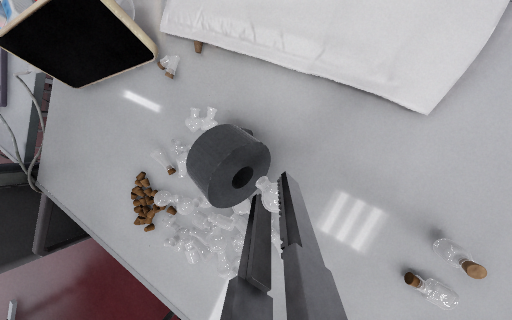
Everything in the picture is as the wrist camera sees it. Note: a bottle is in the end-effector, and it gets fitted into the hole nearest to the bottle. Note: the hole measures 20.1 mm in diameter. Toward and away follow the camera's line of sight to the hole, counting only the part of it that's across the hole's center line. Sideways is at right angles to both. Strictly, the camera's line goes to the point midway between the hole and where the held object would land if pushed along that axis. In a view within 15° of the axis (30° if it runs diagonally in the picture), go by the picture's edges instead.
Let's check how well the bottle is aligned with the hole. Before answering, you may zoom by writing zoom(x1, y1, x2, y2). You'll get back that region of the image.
zoom(200, 110, 300, 210)
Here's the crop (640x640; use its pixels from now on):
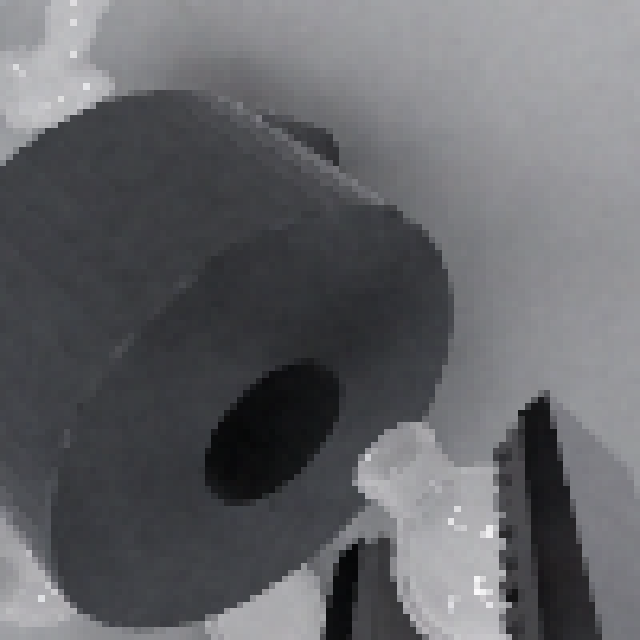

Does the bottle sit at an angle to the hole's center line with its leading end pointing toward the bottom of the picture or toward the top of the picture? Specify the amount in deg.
up, 6.2°

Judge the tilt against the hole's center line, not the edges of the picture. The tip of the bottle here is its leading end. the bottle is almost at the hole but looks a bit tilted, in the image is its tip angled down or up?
its tip is angled up.

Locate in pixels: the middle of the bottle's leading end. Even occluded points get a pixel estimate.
(390, 455)

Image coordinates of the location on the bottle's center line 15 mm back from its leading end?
(479, 553)

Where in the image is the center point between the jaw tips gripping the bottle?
(478, 518)

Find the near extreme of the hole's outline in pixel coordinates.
(235, 400)

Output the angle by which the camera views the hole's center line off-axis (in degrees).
56.3°

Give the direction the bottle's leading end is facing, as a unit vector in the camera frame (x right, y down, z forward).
[-0.57, -0.57, 0.59]

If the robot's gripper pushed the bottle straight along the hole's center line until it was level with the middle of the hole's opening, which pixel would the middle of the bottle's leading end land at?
(303, 380)

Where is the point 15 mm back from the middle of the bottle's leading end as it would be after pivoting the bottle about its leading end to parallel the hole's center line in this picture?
(491, 542)
